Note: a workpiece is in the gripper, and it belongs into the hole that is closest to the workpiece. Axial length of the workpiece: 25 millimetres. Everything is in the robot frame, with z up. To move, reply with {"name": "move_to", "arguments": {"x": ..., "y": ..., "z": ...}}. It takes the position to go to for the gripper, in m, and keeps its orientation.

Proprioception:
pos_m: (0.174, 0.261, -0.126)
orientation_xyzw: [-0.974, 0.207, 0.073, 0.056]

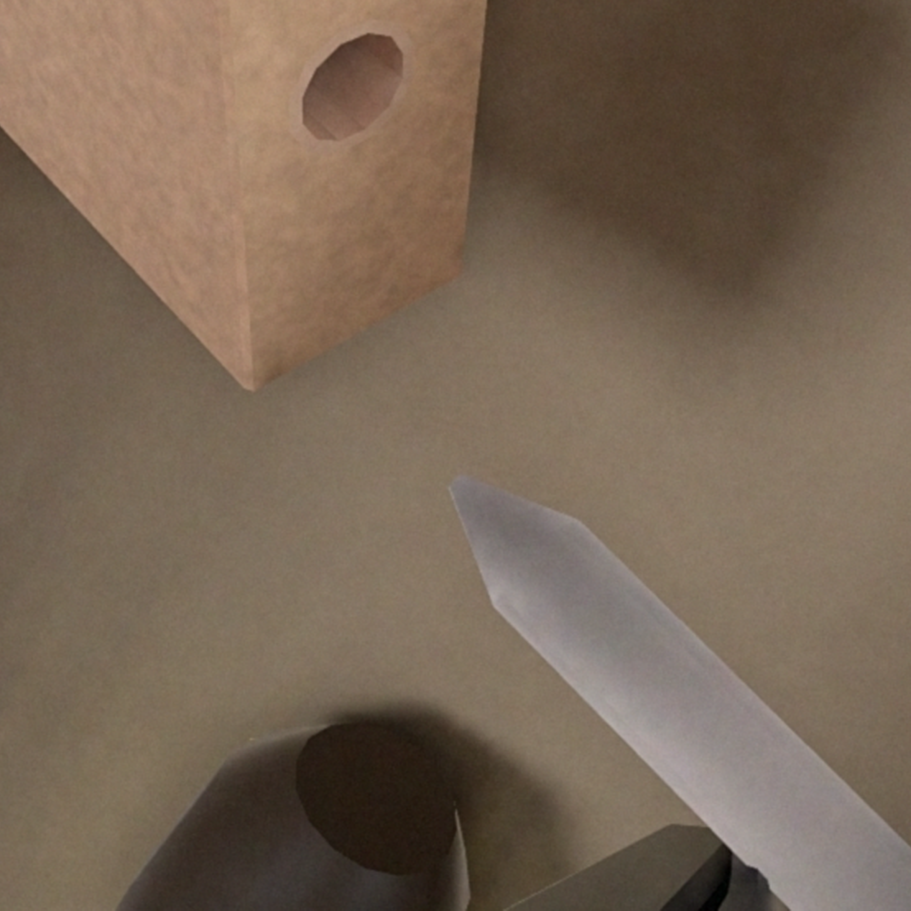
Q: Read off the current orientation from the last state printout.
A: [-0.974, 0.207, 0.073, 0.056]
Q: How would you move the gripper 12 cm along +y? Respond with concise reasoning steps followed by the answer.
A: Now at (0.174, 0.261, -0.126)
Move by (0.000, 0.120, 0.000)
x: 0.174 + 0.000 = 0.174
y: 0.261 + 0.120 = 0.381
z: -0.126 + 0.000 = -0.126
So: {"name": "move_to", "arguments": {"x": 0.174, "y": 0.381, "z": -0.126}}
